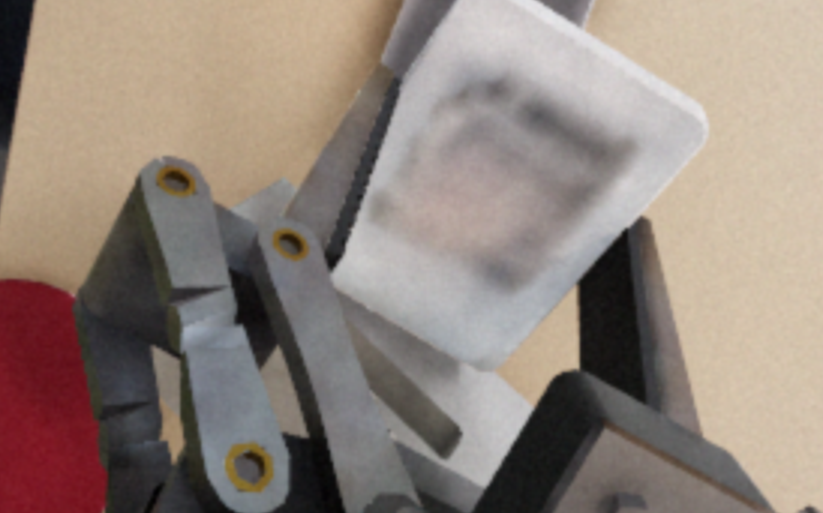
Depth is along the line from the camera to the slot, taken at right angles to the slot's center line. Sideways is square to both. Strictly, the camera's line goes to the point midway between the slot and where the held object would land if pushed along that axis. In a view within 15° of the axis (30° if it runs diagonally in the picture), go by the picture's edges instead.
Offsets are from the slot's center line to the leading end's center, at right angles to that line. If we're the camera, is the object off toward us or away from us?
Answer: away from us
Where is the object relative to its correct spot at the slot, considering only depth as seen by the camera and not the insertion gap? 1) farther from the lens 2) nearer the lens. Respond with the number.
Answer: 1
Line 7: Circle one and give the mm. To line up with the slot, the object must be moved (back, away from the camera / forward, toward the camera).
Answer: Forward, toward the camera, 9.7 mm
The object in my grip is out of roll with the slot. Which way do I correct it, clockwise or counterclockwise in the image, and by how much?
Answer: Clockwise, by 19°.
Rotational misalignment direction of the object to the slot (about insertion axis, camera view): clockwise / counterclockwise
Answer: counterclockwise
